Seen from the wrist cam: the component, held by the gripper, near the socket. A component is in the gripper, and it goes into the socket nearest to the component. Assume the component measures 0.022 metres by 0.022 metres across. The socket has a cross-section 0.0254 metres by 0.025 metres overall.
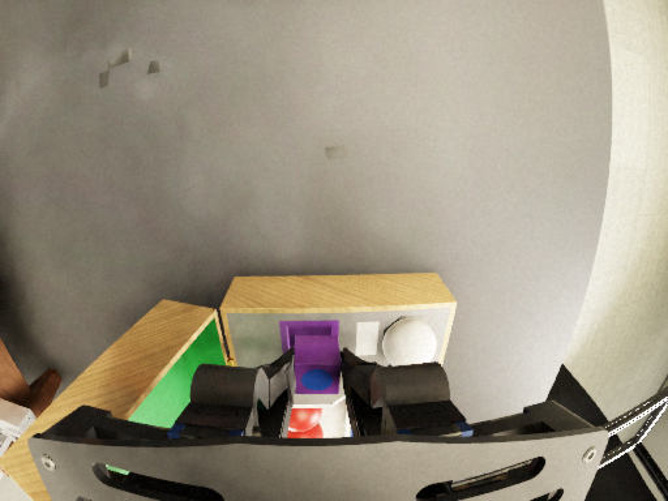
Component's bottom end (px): (316, 350)
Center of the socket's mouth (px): (310, 343)
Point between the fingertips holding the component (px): (316, 370)
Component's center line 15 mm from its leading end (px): (317, 370)
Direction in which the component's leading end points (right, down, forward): [-0.05, -0.39, 0.92]
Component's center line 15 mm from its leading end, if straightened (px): (316, 370)
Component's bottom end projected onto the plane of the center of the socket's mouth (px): (316, 339)
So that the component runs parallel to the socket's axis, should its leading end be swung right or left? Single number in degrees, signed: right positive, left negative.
0
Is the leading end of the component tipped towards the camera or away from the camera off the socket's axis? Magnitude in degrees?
0 degrees
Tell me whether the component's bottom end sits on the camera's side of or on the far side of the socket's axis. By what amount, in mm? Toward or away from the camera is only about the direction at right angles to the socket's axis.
3.0 mm to the camera's side
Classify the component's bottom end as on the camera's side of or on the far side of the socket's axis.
Camera's side
